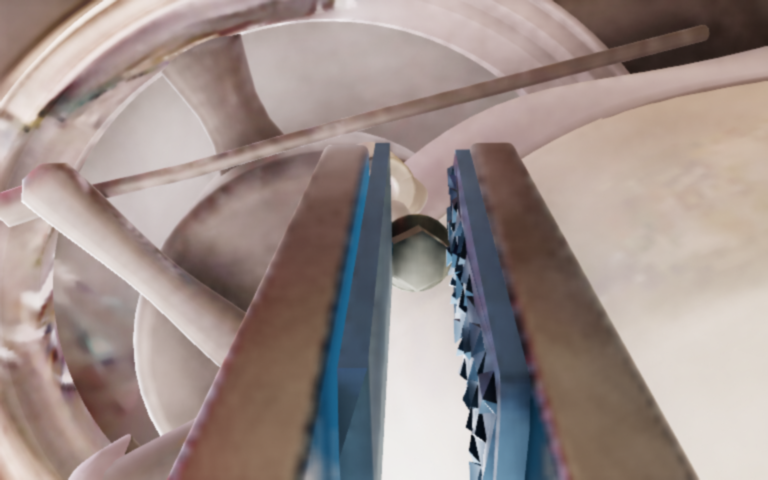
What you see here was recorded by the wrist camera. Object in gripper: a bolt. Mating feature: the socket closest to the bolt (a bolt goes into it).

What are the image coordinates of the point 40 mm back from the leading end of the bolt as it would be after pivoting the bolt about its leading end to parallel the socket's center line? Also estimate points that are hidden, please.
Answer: (430, 273)

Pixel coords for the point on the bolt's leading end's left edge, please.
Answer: (378, 214)

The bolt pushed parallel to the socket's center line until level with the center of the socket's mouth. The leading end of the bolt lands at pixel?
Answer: (386, 203)

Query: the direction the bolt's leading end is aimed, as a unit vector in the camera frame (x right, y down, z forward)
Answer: [-0.08, -0.21, 0.97]

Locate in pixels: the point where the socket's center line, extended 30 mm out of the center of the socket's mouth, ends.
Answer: (401, 221)

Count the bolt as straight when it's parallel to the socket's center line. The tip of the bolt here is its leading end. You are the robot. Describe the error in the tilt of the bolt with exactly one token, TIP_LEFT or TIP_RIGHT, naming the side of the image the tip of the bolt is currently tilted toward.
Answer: TIP_RIGHT

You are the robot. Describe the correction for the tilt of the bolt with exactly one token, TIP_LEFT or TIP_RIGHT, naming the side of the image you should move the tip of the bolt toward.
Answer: TIP_LEFT

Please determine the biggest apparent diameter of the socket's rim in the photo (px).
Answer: 30 px

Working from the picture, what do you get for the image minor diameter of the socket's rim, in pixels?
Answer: 29 px

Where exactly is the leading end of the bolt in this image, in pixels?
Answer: (393, 214)

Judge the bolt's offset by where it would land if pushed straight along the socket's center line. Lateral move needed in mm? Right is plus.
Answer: -1 mm

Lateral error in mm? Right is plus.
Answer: 1 mm

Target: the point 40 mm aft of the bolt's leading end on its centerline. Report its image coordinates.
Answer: (419, 262)

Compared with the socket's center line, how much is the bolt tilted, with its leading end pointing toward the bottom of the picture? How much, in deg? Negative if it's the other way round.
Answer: 2.5

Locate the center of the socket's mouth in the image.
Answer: (381, 190)

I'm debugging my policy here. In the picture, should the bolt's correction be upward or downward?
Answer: Upward

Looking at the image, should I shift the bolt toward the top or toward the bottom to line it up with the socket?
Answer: Shift it toward the top of the image.
